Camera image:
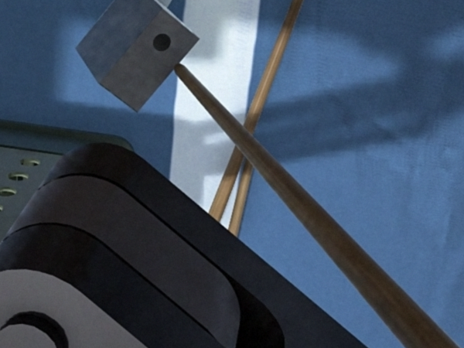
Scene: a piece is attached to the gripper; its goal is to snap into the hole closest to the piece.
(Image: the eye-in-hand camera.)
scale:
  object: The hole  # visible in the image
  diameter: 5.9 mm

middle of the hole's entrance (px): [161, 42]
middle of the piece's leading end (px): [177, 67]
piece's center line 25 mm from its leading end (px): [202, 94]
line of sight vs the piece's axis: 26°
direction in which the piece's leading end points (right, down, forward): [-0.22, -0.34, 0.91]
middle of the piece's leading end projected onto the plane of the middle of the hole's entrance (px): [176, 65]
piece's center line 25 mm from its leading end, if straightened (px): [202, 94]
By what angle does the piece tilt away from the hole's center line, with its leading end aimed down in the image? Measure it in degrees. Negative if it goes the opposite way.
0
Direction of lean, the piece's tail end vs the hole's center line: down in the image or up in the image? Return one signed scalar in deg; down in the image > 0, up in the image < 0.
0
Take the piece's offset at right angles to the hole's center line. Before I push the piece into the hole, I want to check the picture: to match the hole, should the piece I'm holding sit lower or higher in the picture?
higher
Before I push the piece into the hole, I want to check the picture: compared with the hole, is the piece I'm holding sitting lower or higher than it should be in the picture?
lower
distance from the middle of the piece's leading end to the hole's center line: 9.6 mm
